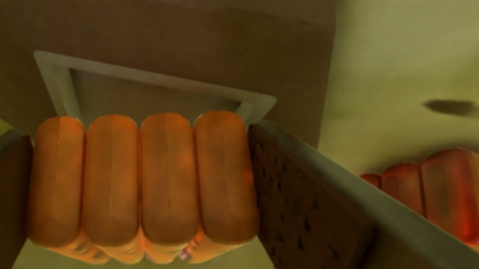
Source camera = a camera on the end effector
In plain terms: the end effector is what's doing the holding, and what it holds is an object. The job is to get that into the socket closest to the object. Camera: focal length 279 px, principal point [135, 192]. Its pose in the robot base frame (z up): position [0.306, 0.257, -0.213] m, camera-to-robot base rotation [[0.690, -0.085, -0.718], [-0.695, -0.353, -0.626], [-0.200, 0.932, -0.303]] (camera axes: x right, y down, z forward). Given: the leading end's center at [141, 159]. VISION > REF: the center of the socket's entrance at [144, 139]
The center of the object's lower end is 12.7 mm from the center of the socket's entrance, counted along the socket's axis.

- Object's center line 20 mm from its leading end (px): [142, 206]
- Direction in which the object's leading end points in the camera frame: [-0.01, -0.95, 0.31]
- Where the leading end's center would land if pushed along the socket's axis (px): [147, 133]
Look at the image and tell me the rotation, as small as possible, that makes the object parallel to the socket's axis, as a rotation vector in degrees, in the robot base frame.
[-8, -9, 0]
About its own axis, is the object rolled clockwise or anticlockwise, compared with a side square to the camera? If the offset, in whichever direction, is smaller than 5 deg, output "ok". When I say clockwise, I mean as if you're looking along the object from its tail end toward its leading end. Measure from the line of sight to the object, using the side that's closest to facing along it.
ok
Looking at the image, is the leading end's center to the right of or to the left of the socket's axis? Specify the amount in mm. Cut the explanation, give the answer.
0.7 mm right
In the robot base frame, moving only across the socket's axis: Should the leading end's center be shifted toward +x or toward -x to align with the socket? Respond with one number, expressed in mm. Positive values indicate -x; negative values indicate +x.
5.0
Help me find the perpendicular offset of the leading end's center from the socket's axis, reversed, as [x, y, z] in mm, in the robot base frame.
[-5.0, -3.4, 0.0]
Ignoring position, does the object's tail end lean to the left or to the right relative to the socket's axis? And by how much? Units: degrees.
12 deg right
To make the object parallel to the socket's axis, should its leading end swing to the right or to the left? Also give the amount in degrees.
12 deg right
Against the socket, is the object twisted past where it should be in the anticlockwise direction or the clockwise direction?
anticlockwise
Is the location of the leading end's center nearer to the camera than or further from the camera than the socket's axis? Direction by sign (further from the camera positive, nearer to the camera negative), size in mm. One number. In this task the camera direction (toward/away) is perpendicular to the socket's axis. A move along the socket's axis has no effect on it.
-6.0
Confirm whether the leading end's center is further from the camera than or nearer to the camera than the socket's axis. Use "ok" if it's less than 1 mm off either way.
Nearer
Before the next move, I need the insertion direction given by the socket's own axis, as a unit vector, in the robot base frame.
[0.00, 0.00, -1.00]
